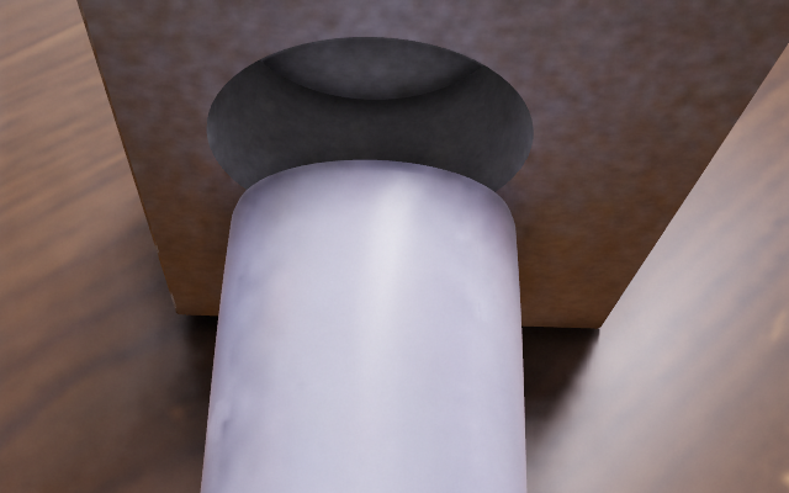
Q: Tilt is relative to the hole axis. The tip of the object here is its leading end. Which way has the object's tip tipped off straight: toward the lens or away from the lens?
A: Toward the lens, by 7°.
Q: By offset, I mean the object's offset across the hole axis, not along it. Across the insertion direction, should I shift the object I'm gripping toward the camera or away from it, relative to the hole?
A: I should shift it toward the camera.
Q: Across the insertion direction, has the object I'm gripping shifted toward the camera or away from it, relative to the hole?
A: It has shifted away from the camera.
